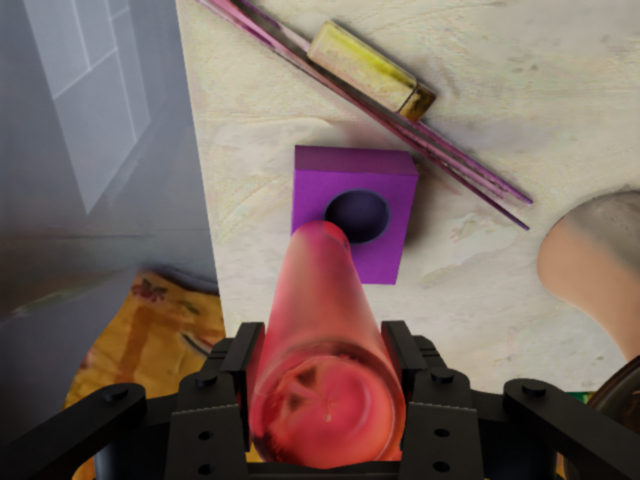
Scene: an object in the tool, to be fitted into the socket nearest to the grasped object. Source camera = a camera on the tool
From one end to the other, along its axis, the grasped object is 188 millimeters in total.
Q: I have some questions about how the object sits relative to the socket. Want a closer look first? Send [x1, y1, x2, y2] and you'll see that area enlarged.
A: [140, 90, 530, 480]
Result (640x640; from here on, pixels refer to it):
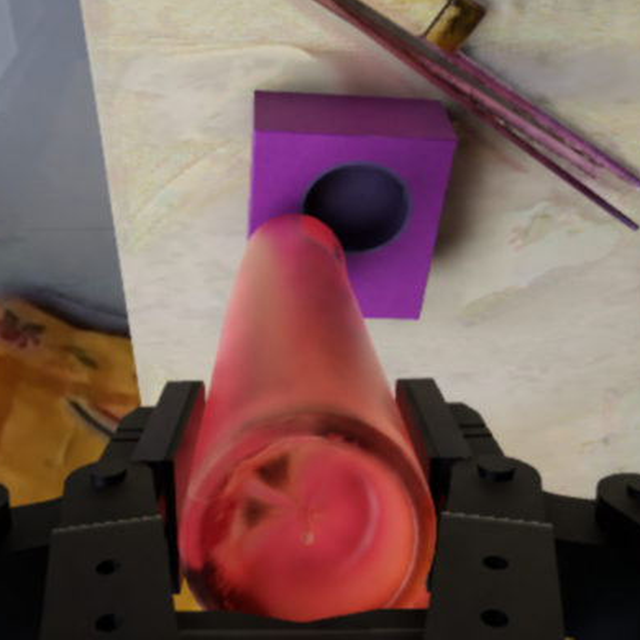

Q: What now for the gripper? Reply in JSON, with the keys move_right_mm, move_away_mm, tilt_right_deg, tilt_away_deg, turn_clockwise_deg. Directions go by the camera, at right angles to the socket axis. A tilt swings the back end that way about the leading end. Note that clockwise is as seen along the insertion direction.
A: {"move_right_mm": 25.0, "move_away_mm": -14.0, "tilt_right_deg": -2, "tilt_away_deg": 25, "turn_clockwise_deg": 0}

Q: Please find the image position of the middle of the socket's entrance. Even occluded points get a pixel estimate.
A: [355, 210]

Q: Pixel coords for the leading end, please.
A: [294, 262]

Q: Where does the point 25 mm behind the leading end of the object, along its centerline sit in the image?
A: [295, 277]

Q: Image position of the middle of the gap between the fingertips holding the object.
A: [301, 439]

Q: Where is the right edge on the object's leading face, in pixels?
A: [343, 255]

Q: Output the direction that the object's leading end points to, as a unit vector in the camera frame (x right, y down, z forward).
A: [-0.02, -0.18, 0.98]

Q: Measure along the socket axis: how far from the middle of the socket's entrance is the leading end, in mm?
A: 8.5 mm

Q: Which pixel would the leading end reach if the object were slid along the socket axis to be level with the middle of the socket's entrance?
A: [293, 249]

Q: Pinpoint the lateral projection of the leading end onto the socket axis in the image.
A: [358, 222]
